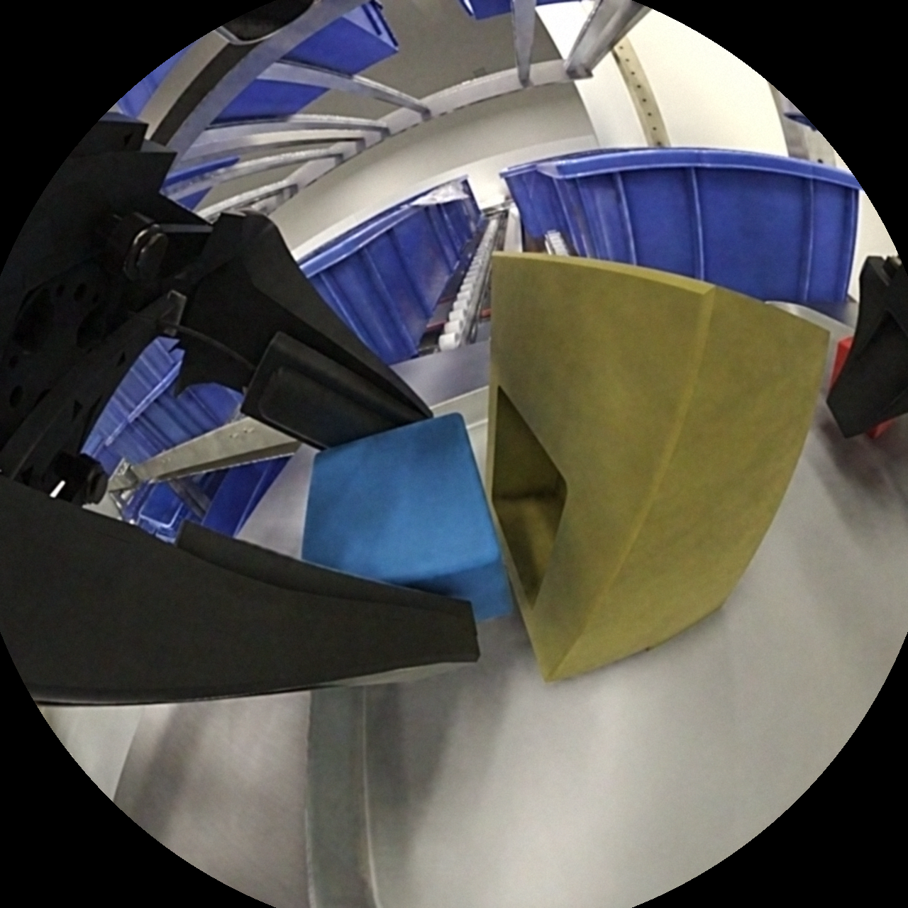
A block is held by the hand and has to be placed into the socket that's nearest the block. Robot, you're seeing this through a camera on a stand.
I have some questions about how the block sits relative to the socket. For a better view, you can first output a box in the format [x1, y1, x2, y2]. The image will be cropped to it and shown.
[180, 210, 640, 670]
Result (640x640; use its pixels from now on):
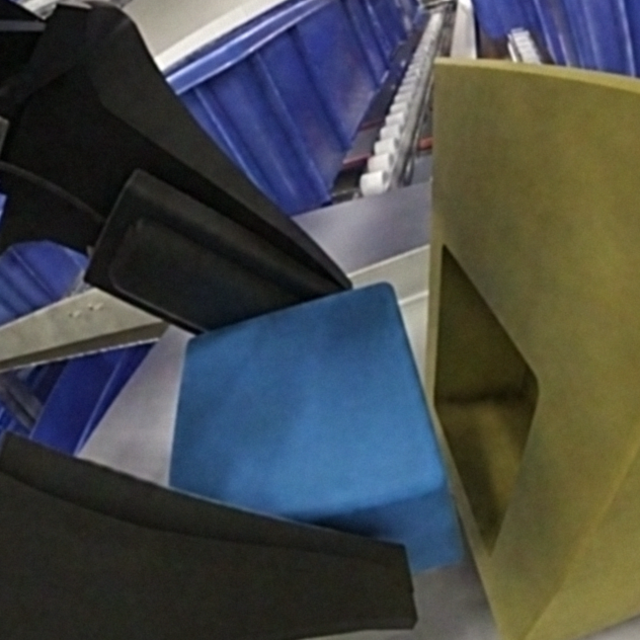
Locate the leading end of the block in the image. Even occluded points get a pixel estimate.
(431, 427)
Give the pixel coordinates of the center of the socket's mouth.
(468, 397)
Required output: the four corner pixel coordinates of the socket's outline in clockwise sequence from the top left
(442, 240), (541, 384), (489, 561), (432, 403)
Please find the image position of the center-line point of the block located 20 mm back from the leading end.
(315, 456)
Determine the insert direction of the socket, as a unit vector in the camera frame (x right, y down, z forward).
[0.99, -0.11, 0.12]
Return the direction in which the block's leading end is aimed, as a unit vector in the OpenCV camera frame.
[0.96, -0.26, -0.04]
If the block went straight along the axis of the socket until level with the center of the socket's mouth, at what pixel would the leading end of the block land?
(475, 420)
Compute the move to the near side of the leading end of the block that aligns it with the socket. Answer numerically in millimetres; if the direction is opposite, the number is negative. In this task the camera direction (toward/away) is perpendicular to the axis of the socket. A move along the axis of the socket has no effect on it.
-2.4
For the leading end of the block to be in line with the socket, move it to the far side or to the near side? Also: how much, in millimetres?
2.4 mm to the far side
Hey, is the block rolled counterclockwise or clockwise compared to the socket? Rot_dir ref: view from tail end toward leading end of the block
Clockwise
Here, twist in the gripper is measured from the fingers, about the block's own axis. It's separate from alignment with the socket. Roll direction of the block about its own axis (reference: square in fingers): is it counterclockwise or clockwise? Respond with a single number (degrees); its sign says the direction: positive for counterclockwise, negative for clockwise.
-1.3
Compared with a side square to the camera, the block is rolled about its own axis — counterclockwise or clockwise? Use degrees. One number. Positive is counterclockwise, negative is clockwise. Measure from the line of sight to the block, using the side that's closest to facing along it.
+31.8
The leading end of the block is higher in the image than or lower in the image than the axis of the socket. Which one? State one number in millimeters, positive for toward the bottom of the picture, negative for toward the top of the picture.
+4.0
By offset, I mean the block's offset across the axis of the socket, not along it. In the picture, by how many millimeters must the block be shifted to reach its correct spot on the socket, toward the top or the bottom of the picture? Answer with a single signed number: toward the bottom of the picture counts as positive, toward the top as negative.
-4.0 mm
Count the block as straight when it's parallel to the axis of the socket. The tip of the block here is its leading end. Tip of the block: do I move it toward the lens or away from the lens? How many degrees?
Away from the lens, 10.8°
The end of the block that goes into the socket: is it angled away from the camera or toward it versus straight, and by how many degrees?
Toward the camera, 10.8°
